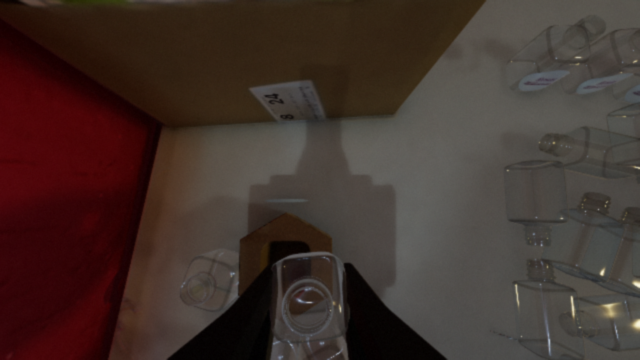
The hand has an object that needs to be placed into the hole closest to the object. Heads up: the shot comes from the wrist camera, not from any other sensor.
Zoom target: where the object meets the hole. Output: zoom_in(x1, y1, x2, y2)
zoom_in(220, 160, 420, 360)
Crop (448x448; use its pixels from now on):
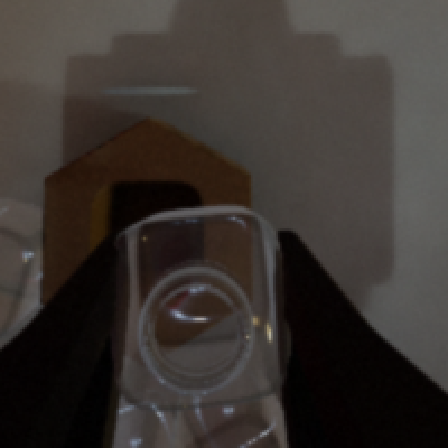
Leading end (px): (202, 272)
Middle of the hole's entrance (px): (147, 239)
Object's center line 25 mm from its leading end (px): (200, 292)
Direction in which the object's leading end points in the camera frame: [-0.02, 0.23, 0.97]
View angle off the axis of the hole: 12°

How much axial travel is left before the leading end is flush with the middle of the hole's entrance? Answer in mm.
Unclear when looking along the axis: probably 15 to 33 mm. A side view would help.
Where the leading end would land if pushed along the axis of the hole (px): (205, 253)
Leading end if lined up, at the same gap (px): (135, 255)
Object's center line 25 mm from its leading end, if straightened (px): (198, 304)

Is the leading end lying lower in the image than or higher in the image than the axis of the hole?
Lower

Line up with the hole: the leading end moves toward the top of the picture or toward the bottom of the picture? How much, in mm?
3.7 mm up

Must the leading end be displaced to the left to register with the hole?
Yes

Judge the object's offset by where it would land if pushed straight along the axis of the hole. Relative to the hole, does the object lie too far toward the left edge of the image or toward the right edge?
It lies too far toward the right edge.

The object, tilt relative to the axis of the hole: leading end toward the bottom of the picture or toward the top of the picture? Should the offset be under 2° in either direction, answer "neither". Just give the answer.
Down

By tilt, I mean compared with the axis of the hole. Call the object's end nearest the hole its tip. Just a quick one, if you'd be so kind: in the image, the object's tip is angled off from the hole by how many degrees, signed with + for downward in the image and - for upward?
+5°

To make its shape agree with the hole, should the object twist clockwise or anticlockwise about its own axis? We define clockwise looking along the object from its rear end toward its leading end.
Clockwise

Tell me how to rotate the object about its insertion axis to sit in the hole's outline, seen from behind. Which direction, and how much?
Clockwise, 5 degrees

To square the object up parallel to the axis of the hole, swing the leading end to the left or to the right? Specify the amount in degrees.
1° right
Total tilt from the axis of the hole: 5°
